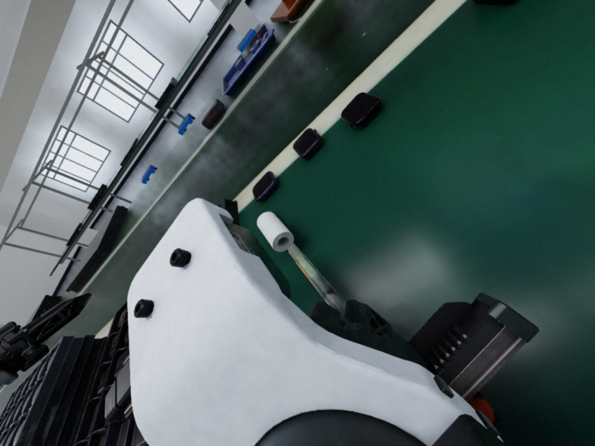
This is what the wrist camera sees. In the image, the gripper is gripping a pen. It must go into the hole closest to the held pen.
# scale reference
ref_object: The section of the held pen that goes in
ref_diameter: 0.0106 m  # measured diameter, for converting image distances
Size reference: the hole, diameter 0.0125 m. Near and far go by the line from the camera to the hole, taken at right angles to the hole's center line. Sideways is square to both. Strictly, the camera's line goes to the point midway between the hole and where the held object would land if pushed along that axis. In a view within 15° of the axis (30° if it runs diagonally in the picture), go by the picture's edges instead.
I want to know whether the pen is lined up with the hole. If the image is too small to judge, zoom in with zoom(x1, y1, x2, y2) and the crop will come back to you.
zoom(250, 190, 350, 290)
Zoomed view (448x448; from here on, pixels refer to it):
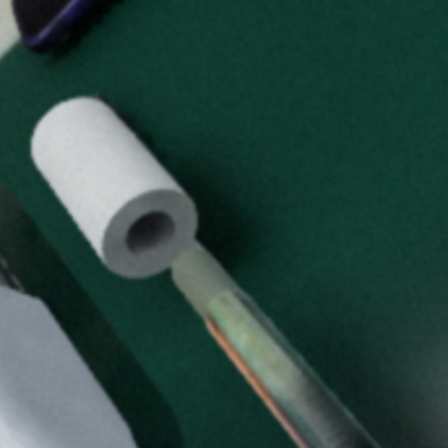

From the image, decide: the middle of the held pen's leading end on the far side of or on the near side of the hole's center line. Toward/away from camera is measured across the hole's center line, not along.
near side

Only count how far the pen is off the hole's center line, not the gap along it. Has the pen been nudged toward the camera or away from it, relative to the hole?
Toward it

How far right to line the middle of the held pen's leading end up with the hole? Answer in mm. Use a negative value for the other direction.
-2.6

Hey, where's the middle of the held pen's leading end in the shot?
(189, 264)

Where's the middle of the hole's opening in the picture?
(150, 234)

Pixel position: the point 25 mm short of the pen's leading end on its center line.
(245, 333)

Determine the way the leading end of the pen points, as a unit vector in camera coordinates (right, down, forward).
[-0.47, -0.47, 0.75]

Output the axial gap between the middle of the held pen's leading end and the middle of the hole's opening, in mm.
19.7

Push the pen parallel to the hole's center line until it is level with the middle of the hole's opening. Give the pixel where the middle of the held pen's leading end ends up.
(151, 217)

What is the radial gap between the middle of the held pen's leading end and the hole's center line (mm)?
4.8
